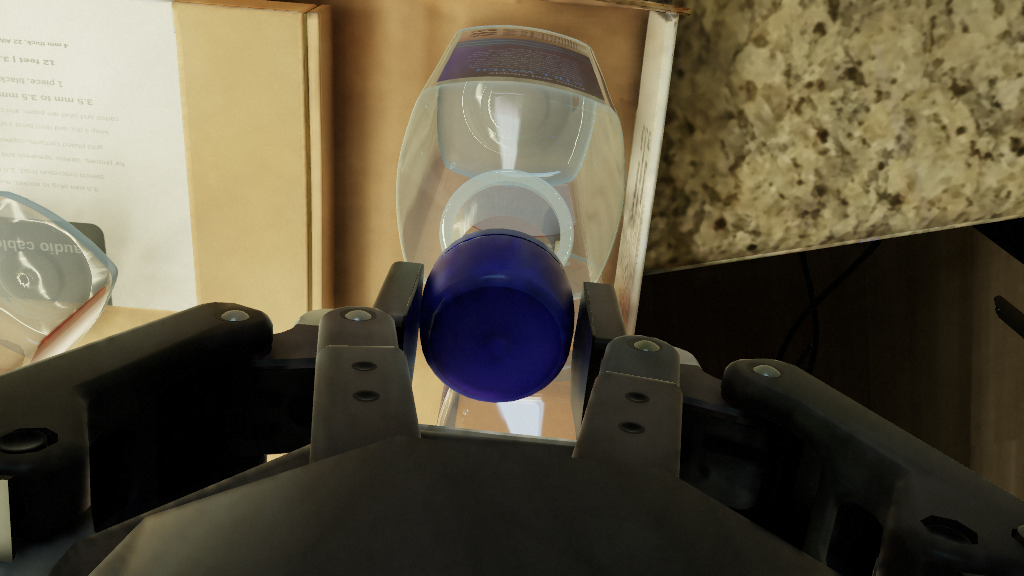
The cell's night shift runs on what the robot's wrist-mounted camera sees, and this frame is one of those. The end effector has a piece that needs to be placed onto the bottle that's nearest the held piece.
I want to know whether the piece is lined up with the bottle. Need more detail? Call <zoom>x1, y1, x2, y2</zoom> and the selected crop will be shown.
<zoom>350, 160, 610, 420</zoom>
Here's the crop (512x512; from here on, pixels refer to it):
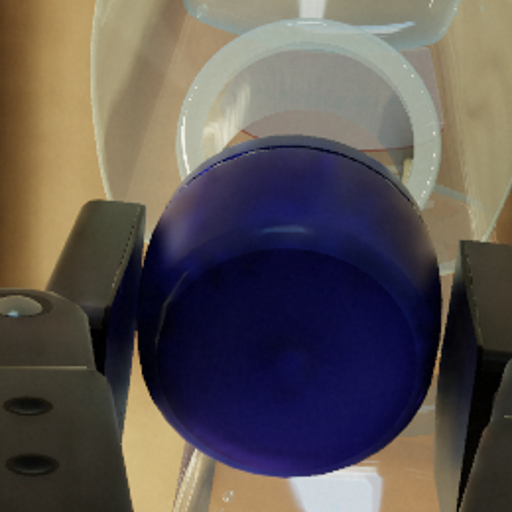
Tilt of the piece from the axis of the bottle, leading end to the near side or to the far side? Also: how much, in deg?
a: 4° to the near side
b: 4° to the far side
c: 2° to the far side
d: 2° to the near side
a
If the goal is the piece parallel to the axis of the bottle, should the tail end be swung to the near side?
Yes
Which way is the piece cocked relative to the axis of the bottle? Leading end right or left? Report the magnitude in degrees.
Left, 1°
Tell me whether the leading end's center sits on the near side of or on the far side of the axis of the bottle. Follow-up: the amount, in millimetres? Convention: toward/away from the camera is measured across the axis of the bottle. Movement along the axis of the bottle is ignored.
Far side, 0.6 mm
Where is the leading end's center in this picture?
[293, 257]
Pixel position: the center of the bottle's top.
[304, 203]
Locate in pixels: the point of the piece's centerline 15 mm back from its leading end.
[288, 327]
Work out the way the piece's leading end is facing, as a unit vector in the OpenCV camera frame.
[0.02, -0.46, 0.89]
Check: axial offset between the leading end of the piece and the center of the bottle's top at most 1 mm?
No
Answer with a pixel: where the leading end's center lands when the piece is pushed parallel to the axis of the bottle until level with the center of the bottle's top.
[297, 207]
